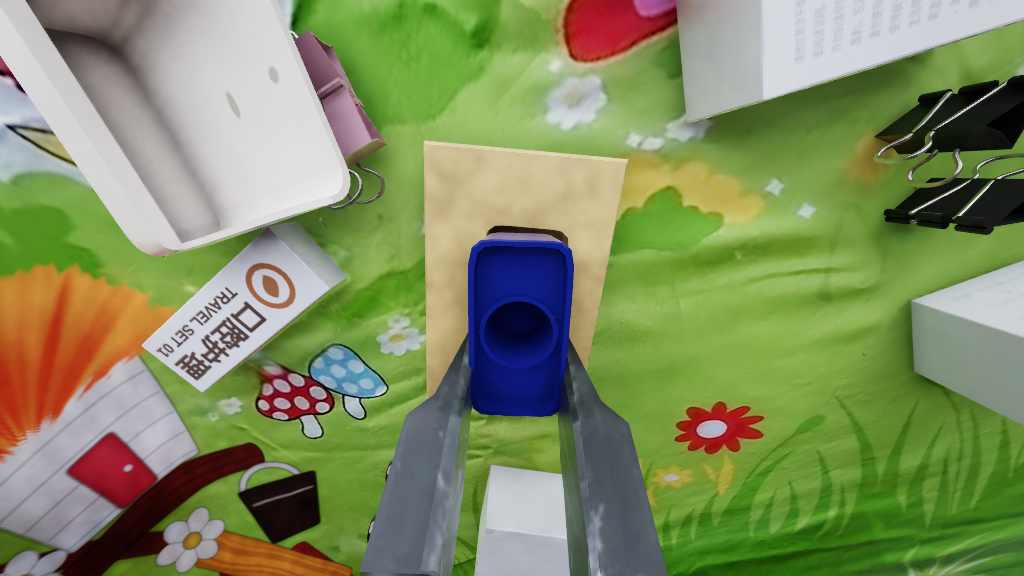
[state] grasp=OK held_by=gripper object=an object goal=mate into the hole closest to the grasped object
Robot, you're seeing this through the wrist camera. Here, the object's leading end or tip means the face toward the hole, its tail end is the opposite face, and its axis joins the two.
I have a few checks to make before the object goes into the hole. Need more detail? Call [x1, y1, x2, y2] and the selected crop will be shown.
[370, 140, 630, 400]
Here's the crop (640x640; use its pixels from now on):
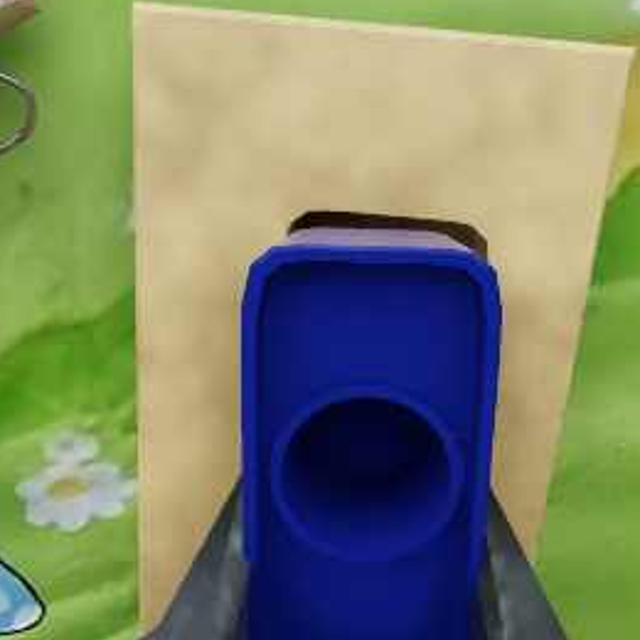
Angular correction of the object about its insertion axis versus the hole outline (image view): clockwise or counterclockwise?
clockwise
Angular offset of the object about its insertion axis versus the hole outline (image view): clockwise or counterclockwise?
counterclockwise
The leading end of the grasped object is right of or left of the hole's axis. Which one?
Left
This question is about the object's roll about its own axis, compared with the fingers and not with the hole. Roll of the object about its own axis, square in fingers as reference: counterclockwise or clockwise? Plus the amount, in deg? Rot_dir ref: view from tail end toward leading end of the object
Counterclockwise, 1°
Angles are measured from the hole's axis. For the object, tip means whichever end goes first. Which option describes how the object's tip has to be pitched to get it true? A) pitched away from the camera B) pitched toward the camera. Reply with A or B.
B
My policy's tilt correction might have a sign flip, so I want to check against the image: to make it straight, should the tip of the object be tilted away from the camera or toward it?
The tip should be tilted toward the camera.
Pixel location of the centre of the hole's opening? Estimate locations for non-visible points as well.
[371, 399]
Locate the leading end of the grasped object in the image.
[364, 403]
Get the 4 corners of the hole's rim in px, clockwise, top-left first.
[281, 206], [498, 224], [446, 563], [263, 548]
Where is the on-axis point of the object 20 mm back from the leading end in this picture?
[365, 464]
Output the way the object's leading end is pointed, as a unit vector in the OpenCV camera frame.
[0.01, -0.28, 0.96]
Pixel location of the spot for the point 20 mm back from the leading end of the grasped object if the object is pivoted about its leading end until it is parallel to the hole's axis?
[365, 475]
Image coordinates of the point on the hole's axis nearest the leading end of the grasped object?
[371, 405]
